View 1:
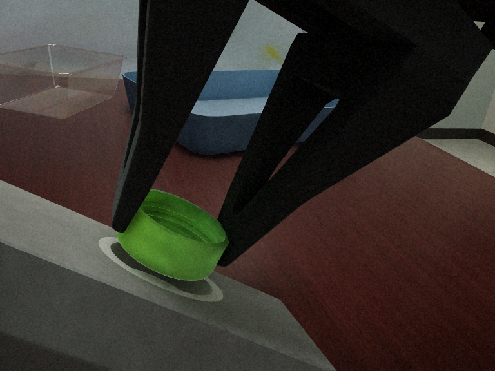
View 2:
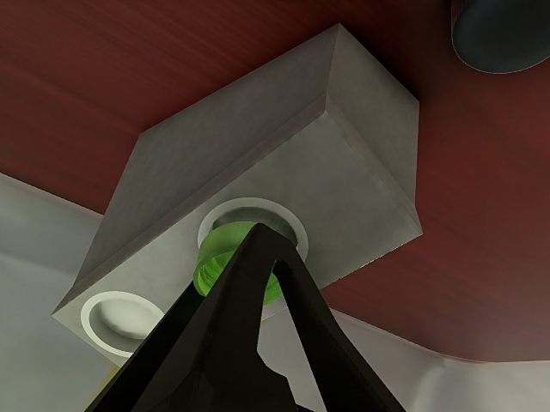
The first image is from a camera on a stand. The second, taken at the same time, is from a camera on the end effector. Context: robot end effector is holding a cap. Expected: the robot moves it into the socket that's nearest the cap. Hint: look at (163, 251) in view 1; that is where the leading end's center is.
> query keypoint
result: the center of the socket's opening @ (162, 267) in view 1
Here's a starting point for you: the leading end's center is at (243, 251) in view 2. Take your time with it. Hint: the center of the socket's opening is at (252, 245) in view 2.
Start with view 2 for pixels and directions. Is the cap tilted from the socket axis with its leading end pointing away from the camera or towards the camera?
towards

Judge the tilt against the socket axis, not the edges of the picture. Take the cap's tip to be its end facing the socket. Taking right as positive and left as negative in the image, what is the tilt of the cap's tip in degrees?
-10°

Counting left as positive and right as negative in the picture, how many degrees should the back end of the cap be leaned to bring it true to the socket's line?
10°
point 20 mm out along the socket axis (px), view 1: (192, 206)
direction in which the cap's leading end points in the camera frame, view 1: [-0.47, 0.85, 0.23]
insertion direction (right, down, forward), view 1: [-0.44, 0.90, 0.01]
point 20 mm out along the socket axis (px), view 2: (241, 283)
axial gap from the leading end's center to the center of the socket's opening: 4 mm
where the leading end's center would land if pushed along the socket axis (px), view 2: (245, 244)
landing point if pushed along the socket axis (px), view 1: (157, 264)
